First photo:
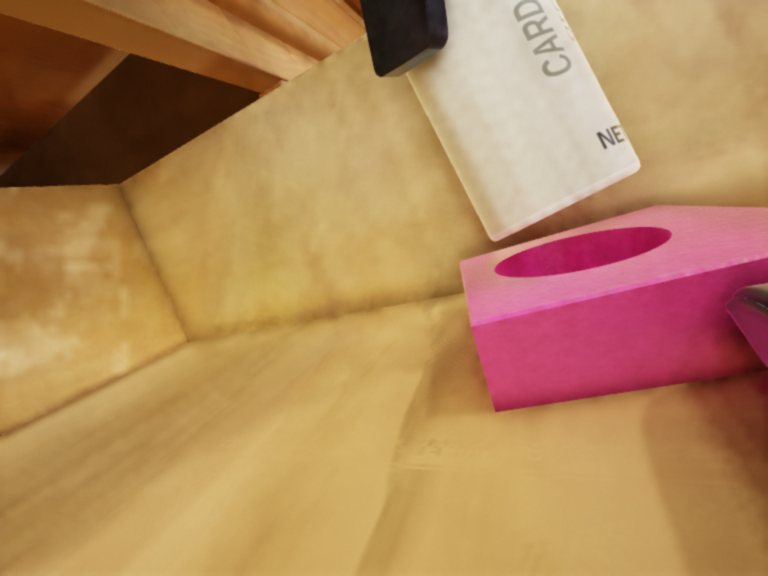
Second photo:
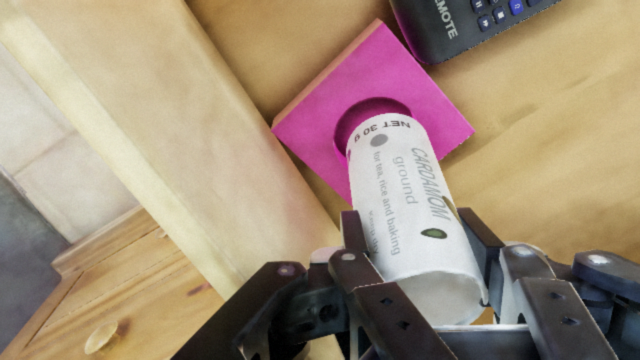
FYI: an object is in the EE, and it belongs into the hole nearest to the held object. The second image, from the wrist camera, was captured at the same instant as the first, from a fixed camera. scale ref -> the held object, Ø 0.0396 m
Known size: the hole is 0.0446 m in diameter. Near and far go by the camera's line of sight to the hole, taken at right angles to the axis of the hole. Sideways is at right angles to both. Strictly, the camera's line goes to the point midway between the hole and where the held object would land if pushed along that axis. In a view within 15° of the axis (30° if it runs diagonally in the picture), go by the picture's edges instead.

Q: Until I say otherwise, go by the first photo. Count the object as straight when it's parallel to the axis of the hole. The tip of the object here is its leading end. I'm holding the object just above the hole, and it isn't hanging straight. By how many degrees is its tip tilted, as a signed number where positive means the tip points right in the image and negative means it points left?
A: 13.0°

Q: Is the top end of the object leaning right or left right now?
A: Left

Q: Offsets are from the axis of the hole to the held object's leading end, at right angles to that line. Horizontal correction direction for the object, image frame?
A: right

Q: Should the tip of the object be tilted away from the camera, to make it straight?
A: Yes

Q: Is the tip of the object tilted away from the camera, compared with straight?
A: No

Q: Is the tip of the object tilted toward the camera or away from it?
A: toward

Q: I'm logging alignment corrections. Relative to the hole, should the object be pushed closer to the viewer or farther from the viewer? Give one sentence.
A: It should be pushed farther from the viewer.

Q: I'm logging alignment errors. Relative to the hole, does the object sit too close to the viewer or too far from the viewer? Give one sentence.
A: It sits too close to the viewer.
